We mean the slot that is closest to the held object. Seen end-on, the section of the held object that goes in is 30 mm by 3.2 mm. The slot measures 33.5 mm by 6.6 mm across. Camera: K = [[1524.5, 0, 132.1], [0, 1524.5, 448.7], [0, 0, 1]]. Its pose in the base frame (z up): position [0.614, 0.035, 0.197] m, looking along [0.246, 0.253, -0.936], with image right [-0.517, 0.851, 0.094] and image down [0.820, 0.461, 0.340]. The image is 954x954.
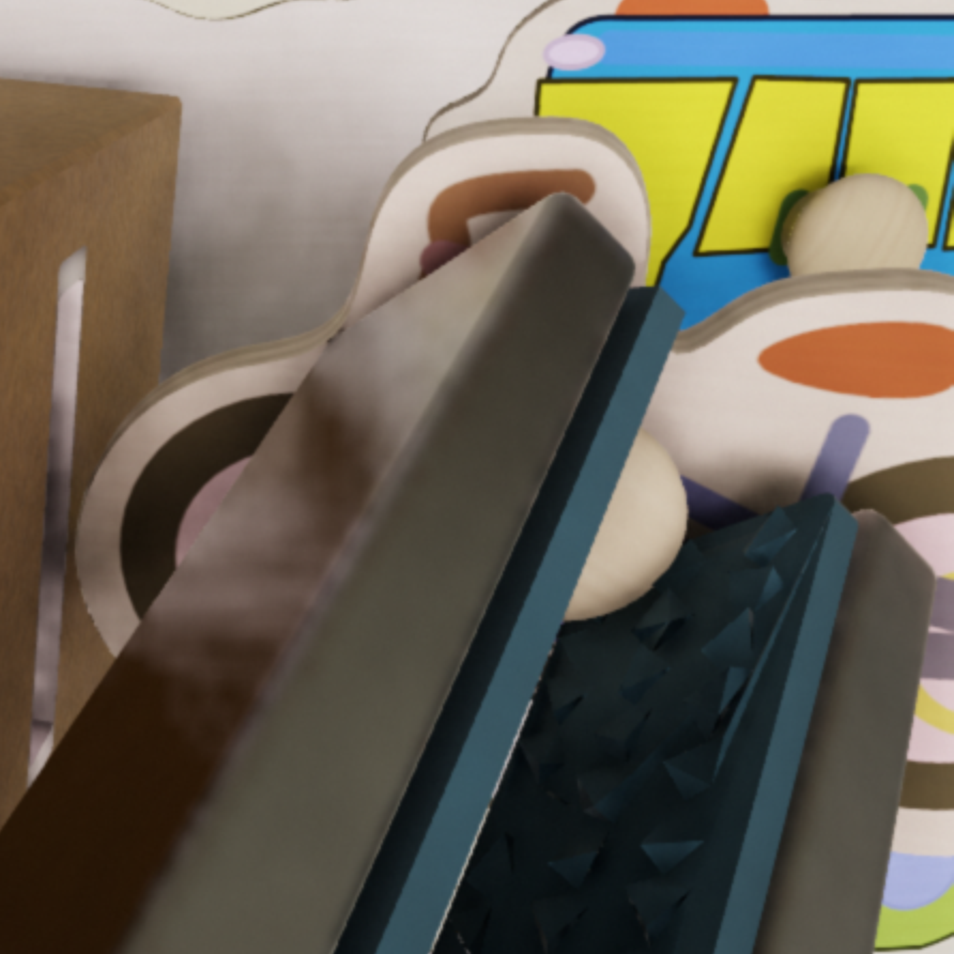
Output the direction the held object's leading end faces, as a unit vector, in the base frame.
[0.42, -0.86, -0.29]
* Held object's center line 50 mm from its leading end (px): [848, 657]
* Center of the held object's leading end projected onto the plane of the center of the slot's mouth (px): [62, 525]
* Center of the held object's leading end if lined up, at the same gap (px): [74, 531]

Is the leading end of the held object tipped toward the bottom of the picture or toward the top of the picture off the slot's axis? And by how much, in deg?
Up, 0.9°
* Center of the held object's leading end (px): [80, 527]

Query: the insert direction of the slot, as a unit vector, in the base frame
[0.43, -0.85, -0.30]
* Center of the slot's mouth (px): [56, 529]

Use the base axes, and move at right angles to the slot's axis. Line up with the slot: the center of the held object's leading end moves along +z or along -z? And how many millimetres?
+z, 1.7 mm
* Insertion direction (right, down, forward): [-0.98, -0.14, 0.17]

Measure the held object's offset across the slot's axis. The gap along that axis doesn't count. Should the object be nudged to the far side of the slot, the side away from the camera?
No
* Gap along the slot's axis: 1.3 mm
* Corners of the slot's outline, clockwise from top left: [58, 297], [84, 275], [53, 724], [29, 770]

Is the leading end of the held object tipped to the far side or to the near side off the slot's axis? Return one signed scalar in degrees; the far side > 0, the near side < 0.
-0.8

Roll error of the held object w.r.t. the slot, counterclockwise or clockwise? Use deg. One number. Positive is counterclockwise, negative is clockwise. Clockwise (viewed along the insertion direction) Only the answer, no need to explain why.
9.4

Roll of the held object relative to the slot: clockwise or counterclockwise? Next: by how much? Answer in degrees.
Counterclockwise, 9.4°
